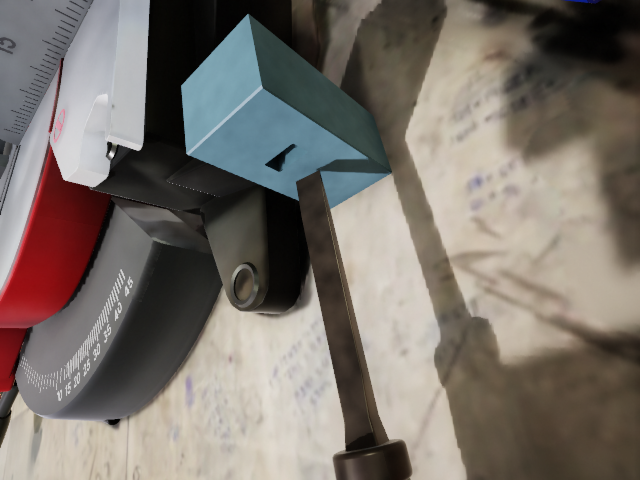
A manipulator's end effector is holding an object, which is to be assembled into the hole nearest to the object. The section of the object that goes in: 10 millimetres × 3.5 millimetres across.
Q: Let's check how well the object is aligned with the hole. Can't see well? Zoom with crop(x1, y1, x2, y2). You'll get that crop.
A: crop(230, 130, 380, 280)
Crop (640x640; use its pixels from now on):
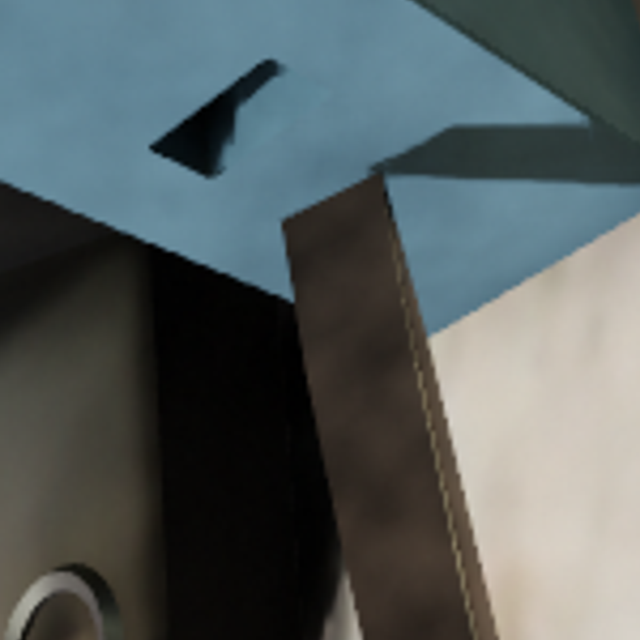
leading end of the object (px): (331,197)
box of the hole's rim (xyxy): [145, 56, 333, 180]
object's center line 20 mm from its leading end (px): (377,403)
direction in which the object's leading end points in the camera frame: [-0.20, -0.89, 0.40]
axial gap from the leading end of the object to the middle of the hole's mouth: 5.3 mm
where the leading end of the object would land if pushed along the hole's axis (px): (319,146)
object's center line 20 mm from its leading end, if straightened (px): (377,402)

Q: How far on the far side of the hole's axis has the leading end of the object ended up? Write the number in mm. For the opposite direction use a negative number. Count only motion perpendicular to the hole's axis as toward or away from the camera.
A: 5.9

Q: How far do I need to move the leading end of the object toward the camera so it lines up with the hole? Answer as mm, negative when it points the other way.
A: 5.9

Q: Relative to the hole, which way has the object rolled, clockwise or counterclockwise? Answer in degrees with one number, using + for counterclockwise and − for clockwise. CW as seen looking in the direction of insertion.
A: -12

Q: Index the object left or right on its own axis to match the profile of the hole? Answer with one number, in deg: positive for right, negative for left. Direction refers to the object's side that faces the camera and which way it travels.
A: -12

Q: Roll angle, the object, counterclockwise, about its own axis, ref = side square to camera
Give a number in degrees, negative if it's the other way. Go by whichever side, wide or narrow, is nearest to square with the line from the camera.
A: 23

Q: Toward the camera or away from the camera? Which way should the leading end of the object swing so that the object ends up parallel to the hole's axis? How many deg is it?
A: away, 1 degree
